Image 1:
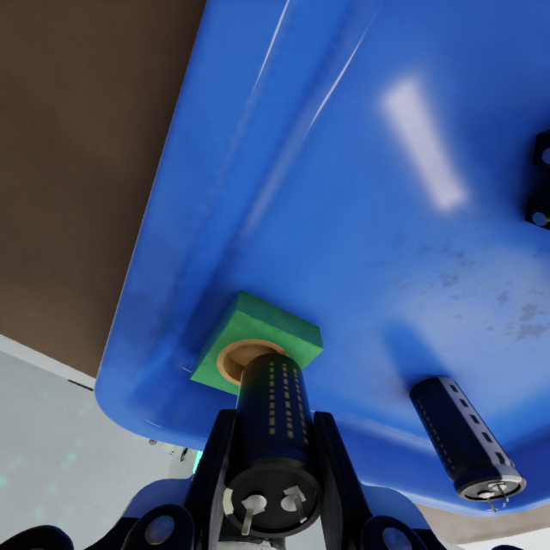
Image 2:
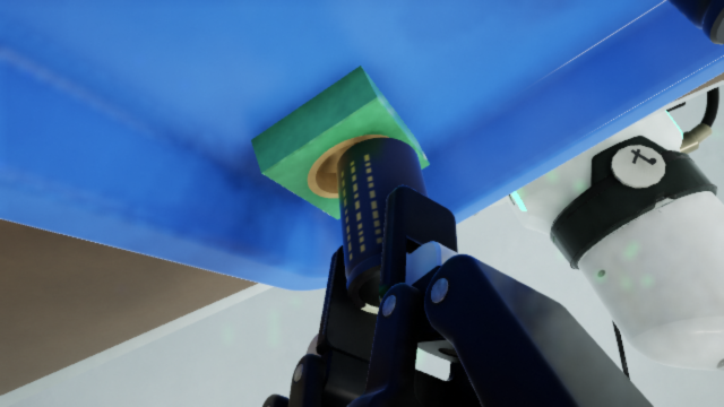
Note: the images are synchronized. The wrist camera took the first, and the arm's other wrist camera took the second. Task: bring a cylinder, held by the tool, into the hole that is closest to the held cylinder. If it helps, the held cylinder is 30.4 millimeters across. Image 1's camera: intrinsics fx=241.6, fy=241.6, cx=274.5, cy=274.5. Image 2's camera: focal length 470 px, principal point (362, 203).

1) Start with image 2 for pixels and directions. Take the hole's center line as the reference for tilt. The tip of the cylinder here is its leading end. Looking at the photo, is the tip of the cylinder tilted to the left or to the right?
To the right.
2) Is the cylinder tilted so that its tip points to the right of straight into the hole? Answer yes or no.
yes
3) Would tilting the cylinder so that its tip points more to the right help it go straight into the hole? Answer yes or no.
no
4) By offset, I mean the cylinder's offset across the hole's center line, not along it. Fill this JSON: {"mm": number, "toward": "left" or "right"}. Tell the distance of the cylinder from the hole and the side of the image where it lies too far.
{"mm": 8.0, "toward": "right"}
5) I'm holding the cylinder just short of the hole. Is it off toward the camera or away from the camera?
It's off toward the camera.
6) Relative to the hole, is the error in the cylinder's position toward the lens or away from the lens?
Toward the lens
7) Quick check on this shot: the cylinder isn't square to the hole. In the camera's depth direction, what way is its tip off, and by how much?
Away from the camera, 13°
